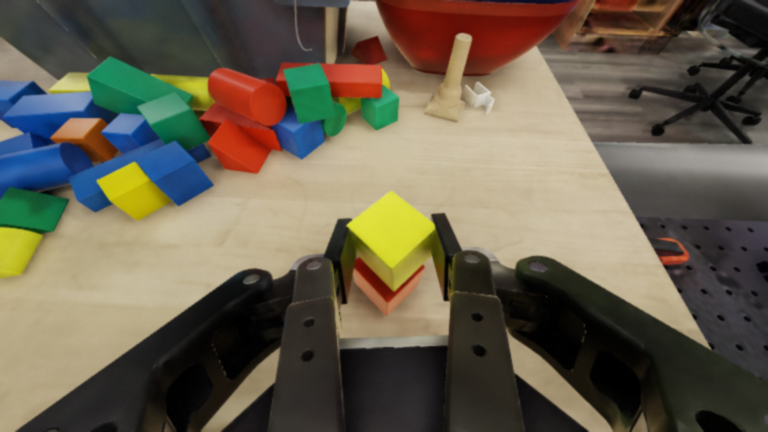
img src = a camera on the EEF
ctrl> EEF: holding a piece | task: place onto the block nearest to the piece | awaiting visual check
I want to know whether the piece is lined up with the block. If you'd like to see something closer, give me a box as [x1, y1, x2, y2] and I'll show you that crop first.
[320, 200, 490, 370]
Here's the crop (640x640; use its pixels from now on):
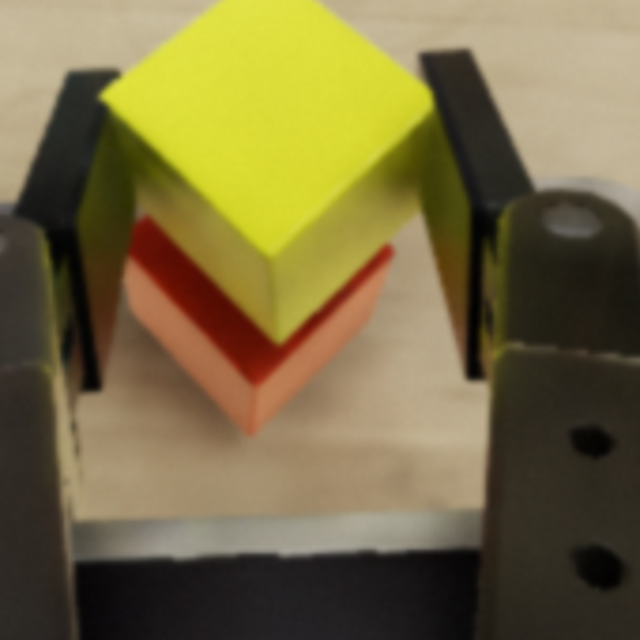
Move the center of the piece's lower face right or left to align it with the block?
Left
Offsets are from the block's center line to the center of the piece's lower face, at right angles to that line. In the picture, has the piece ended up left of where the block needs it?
No
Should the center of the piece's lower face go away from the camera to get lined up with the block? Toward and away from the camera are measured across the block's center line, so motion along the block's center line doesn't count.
No
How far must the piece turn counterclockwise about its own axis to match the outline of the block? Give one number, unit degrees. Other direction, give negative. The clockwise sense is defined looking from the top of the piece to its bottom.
1
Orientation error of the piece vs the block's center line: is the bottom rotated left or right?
Right
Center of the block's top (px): (256, 244)
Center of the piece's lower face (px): (277, 204)
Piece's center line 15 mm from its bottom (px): (273, 153)
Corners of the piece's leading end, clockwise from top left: (133, 201), (276, 81), (425, 208), (278, 349)
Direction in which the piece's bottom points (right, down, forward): [0.07, 0.56, 0.83]
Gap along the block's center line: 8.1 mm
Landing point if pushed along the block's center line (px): (274, 228)
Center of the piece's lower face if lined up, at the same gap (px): (258, 220)
